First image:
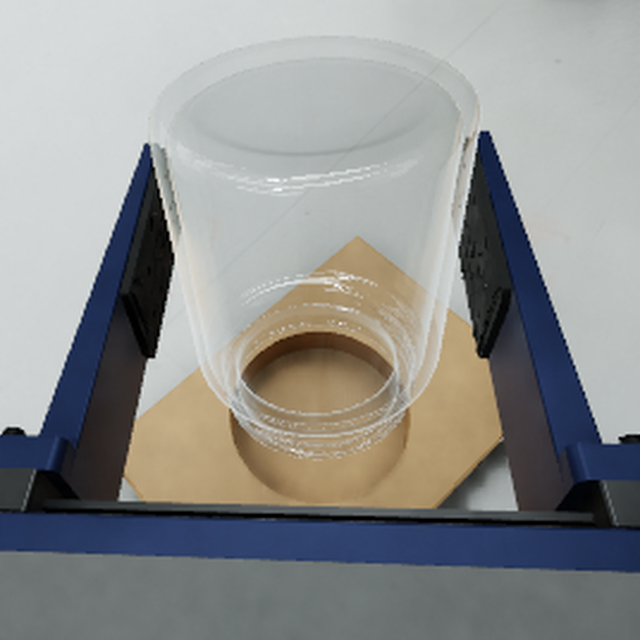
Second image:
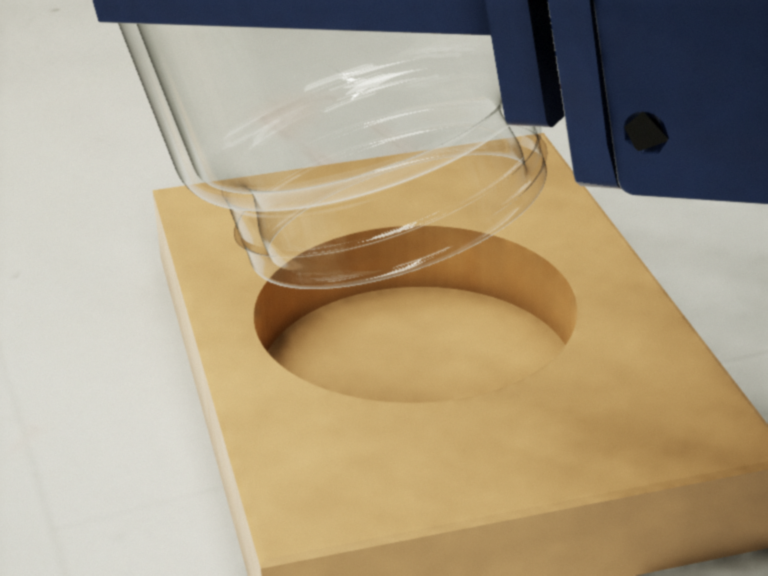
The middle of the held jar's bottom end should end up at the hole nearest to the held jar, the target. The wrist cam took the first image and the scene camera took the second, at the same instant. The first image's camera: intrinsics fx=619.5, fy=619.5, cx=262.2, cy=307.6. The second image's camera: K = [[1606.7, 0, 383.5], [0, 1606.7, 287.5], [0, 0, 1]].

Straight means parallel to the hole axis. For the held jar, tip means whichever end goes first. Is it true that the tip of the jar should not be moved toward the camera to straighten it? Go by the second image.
Yes
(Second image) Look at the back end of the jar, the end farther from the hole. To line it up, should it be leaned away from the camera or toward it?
Toward it
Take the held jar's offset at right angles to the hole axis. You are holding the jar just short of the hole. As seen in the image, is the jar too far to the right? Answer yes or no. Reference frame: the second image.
No
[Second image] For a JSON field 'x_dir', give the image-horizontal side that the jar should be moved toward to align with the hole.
right
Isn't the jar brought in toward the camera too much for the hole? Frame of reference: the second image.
No
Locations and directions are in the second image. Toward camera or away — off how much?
1 mm away from the camera.
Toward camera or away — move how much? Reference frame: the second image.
1 mm toward the camera.
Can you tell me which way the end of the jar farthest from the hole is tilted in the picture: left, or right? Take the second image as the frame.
Left
